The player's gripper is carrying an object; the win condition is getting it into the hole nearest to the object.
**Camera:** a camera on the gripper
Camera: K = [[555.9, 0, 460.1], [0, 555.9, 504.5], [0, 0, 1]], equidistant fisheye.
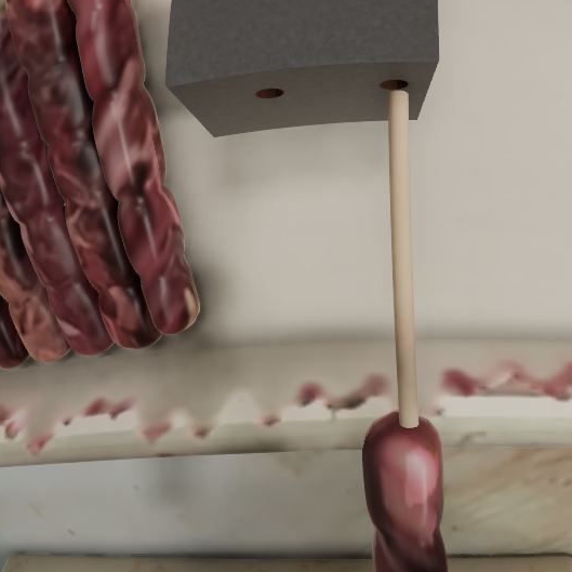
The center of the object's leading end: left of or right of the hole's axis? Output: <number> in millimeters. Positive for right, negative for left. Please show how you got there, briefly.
Leading end at [398, 92], hole at [394, 84]
Gap along the axis ≈ 1.1 mm
Pushed straight in, it lands at [397, 88]
Its miss has a component of 3.6 px right
Scale that way ≈ 4.93 px/mm
Offset = 3.6 / 4.93 = 0.7 mm
Answer: 0.7
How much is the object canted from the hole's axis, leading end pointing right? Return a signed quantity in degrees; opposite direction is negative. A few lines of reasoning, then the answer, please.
Leading end at [398, 92]
50 mm back along its center line: [404, 321]
If it were straight, that would be at [405, 321]
The difference has a component of 1.6 px left
At about 4.85 px/mm, that's 1.6 / 4.85 = 0.3 mm
Its rear end leans asin(0.3 / 50) = 0° that way
Answer: 0
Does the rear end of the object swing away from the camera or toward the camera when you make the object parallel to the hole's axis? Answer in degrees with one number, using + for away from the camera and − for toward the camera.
-1
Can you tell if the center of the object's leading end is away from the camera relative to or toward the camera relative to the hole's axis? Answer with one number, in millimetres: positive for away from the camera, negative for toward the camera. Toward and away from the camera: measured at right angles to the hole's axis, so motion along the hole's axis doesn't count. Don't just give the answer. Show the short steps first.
Leading end at [398, 92], hole at [394, 84]
Gap along the axis ≈ 1.1 mm
Pushed straight in, it lands at [397, 88]
Its miss has a component of 3.5 px away from the camera
Scale that way ≈ 1.66 px/mm
Offset = 3.5 / 1.66 = 2.1 mm
Answer: 2.1
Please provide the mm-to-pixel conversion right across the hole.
5.0
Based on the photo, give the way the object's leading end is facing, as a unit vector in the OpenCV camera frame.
[-0.02, -0.92, -0.38]
